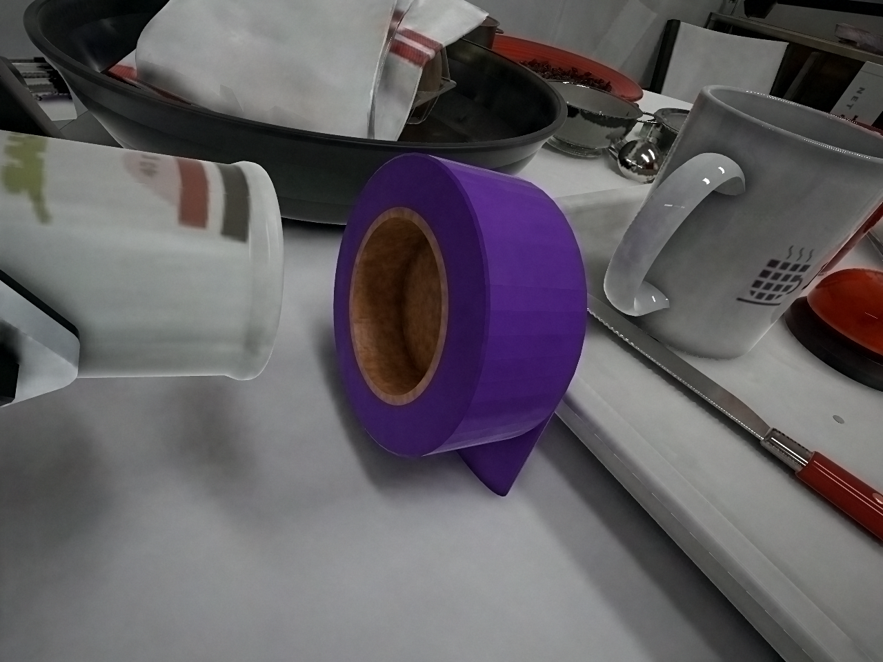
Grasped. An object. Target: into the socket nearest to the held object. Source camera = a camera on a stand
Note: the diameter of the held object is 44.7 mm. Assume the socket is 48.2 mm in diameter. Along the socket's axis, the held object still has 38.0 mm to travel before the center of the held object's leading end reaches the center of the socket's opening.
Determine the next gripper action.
Shift the object 0.67 cm toward the bottom of the picture and 0.76 cm to the far side. Then push it straight in.
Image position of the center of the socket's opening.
(390, 307)
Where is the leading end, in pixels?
(251, 273)
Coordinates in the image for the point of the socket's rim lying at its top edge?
(393, 217)
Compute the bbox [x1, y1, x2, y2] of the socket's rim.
[352, 216, 441, 395]
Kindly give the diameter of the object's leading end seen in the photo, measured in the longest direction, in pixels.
215 px
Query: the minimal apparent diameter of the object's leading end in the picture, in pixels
58 px
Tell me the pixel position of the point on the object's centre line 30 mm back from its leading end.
(71, 262)
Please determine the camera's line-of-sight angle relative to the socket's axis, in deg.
61 deg
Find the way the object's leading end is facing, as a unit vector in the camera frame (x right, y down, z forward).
[0.80, -0.01, 0.60]
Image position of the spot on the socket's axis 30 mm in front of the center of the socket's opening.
(278, 304)
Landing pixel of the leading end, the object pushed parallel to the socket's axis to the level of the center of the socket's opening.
(405, 282)
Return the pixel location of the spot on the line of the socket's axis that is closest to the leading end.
(242, 303)
